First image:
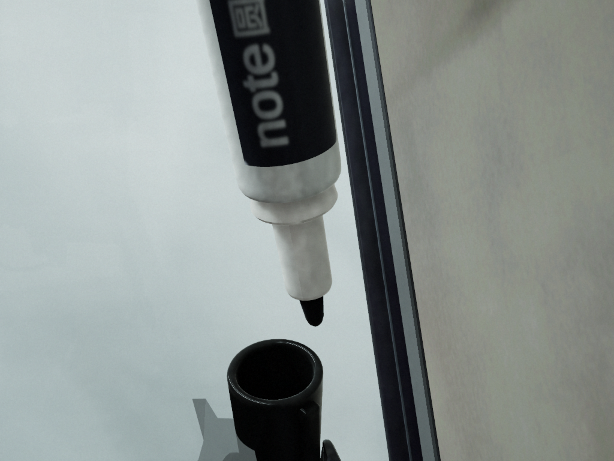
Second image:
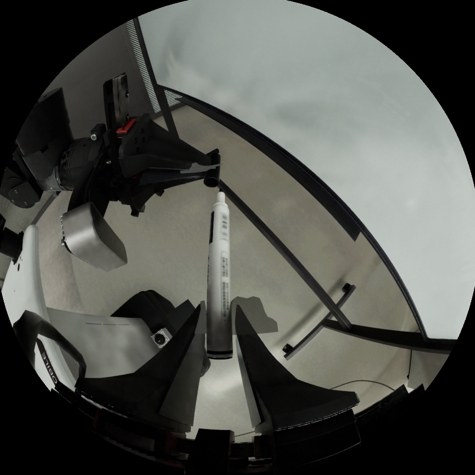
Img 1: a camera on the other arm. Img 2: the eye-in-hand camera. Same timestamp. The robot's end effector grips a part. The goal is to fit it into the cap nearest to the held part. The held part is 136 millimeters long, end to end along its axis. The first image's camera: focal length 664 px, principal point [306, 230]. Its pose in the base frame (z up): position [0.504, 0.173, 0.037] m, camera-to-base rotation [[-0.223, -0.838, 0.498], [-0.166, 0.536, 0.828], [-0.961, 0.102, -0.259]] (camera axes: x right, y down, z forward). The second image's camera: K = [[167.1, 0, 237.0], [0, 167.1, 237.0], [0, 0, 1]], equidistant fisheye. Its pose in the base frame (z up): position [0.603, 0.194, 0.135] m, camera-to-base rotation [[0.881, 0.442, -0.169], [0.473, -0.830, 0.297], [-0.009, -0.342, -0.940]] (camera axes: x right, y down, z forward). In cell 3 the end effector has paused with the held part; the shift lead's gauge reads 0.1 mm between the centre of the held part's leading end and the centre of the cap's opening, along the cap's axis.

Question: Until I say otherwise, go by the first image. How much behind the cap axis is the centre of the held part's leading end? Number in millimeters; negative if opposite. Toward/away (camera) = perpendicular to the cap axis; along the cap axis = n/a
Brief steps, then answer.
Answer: The first image: leading end at [316, 324], cap at [275, 369]
The second image: leading end at [221, 188], cap at [211, 182]
Let g be the gap along the axis, d the offset away from the first image's camera, and s the offset to the right in the first image
s ≈ 6.5 mm
In the first image it looks 6.6 mm out along the axis: 0.73 g + 0.68 d - 0.03 s = 6.6
In the second image it looks 9.8 mm across the axis (right is positive): 1.0 d - 0.02 s = 9.8
Solving: g = 0.1 mm, d = 9.9 mm
Answer: 9.9
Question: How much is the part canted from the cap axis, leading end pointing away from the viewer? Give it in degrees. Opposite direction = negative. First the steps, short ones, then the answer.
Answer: If it were straight, the part would be seen about 51° from end-on
It's seen about 52° from end-on
Its back end leans 52 - 51 = 1° away from the viewer, so its leading end points toward the viewer
Answer: -1
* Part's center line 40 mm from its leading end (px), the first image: [273, 86]
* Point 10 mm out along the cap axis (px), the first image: [272, 316]
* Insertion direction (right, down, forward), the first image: [0.01, 0.86, 0.52]
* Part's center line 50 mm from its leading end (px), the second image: [219, 234]
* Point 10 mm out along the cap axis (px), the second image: [210, 191]
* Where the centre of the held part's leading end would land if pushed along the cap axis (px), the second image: [221, 188]
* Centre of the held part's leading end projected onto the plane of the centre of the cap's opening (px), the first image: [316, 325]
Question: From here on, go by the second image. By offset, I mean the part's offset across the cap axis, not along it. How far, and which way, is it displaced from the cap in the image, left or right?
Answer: 9.5 mm right
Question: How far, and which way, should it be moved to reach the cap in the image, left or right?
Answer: 9.5 mm left
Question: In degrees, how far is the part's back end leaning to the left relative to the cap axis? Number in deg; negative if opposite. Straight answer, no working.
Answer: -1
